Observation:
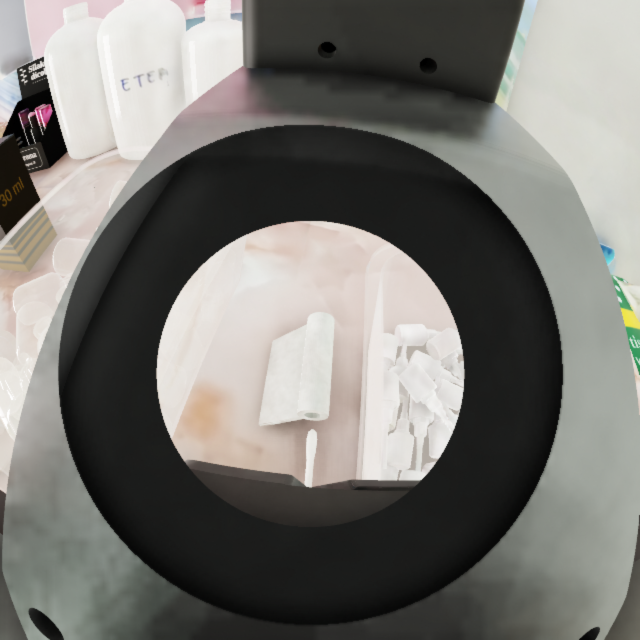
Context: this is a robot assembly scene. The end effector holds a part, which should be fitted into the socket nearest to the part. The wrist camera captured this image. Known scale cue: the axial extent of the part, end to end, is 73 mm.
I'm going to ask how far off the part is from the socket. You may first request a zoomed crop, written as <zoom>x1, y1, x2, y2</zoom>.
<zoom>240, 380, 360, 500</zoom>
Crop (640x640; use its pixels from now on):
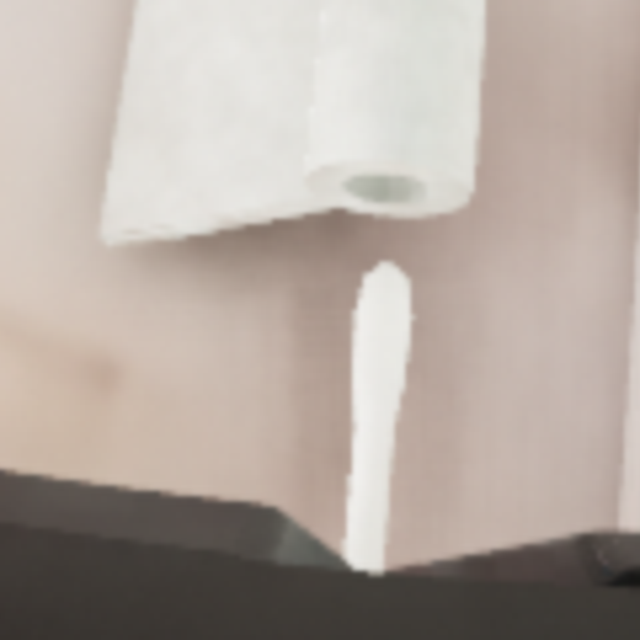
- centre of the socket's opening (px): (388, 189)
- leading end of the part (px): (387, 265)
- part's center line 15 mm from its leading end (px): (372, 453)
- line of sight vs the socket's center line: 71°

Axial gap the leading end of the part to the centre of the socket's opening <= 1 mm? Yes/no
no
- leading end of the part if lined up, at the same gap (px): (383, 246)
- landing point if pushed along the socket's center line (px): (392, 210)

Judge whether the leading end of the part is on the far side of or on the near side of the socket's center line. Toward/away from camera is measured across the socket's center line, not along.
far side

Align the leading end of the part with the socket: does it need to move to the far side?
no
